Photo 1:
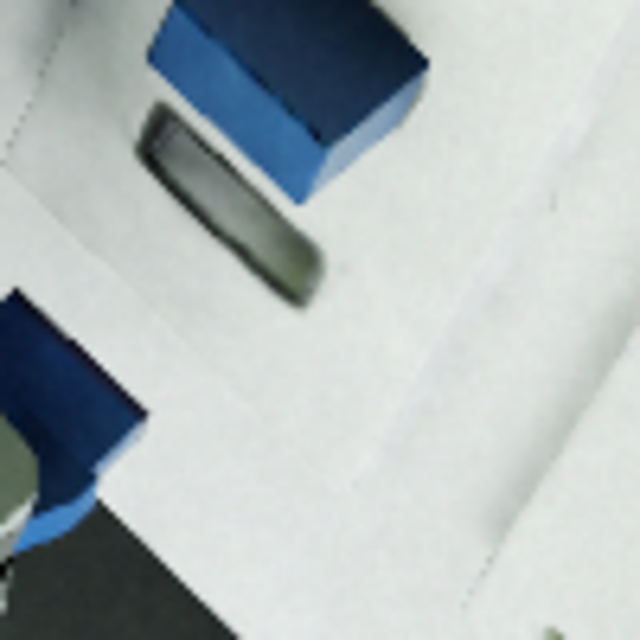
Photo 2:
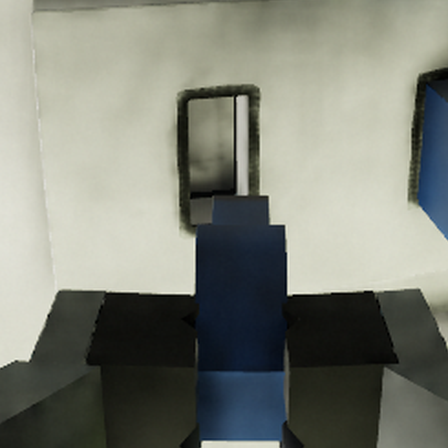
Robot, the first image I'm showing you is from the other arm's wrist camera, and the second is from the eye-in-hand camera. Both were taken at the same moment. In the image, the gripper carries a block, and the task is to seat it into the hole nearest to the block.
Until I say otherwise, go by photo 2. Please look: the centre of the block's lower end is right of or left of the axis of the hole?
Left
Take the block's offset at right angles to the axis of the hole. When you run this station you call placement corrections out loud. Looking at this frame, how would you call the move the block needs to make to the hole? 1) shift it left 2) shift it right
2
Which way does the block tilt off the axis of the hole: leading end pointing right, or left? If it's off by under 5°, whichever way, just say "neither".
Right
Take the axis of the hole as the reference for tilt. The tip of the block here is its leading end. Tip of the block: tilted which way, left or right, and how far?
11.4° to the right
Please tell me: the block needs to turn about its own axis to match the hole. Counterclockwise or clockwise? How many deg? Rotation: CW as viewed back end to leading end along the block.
0.5° counterclockwise
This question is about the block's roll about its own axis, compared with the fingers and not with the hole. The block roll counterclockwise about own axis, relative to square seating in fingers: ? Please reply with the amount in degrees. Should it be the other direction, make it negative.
-0.4
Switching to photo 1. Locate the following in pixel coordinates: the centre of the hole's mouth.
[230, 207]
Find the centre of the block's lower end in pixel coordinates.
[80, 360]
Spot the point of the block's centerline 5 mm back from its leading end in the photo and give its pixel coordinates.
[44, 394]
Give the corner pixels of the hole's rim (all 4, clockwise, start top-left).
[166, 112], [317, 258], [293, 301], [144, 157]
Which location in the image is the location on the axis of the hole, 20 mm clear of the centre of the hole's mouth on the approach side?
[93, 322]
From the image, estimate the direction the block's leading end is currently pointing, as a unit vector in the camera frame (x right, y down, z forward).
[0.70, -0.68, 0.21]
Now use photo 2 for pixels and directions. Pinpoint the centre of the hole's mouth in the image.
[219, 163]
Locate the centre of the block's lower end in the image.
[239, 259]
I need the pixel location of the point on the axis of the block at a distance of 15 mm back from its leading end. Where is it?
[240, 336]
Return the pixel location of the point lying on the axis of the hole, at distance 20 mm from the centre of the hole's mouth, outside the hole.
[248, 233]
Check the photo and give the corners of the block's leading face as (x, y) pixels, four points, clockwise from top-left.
[212, 194], [268, 195], [265, 318], [213, 317]
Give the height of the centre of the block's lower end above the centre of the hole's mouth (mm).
23.0
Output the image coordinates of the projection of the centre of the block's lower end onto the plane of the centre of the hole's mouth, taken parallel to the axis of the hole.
[207, 174]
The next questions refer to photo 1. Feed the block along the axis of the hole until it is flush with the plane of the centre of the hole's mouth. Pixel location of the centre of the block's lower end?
[238, 228]
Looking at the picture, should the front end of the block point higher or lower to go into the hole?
lower
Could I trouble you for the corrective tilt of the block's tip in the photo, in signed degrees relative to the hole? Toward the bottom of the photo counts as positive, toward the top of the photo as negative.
+3.5°
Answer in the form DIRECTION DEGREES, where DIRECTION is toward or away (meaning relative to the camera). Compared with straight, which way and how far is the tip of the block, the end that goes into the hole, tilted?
toward 11.2
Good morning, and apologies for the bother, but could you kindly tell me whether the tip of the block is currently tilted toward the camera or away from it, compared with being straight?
Toward
